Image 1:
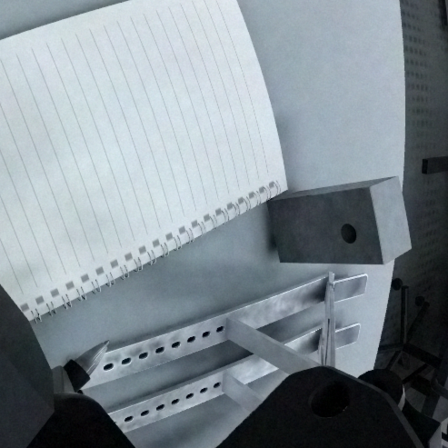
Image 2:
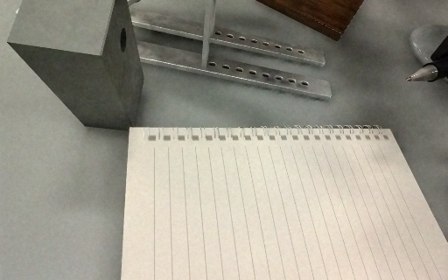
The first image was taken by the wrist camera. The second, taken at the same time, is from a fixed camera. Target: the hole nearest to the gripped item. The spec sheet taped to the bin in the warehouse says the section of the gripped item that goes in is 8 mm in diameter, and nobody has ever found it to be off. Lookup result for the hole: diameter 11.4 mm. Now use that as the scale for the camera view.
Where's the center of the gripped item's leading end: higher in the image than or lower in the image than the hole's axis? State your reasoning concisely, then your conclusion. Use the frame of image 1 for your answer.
Leading end at x=109, y=340, hole at x=348, y=233
Gap along the axis ≈ 154.0 mm
Pushed straight in, it lands at x=350, y=237
Its miss has a component of 4.5 px toward the bottom of the picture
Scale that way ≈ 1.79 px/mm
Offset = 4.5 / 1.79 = 2.5 mm
Final answer: lower

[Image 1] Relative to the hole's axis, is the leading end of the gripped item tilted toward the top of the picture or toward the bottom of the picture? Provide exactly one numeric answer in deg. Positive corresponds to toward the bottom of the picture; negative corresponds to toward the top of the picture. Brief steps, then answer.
Leading end at x=109, y=340
10 mm back along its center line: x=92, y=357
If it were straight, that would be at x=87, y=348
The difference has a component of 10.1 px toward the bottom of the picture
At about 2.51 px/mm, that's 10.1 / 2.51 = 4.0 mm
Its back end leans asin(4.0 / 10) = 24° that way, so its leading end points toward the top of the picture
Final answer: -24
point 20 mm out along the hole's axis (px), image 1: x=327, y=243
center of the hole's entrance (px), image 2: x=123, y=40
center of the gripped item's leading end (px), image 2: x=405, y=80
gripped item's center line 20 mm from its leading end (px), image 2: x=434, y=71
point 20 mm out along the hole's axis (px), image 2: x=165, y=46
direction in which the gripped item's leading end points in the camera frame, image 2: [-0.94, 0.30, -0.16]
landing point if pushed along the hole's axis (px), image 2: x=124, y=35
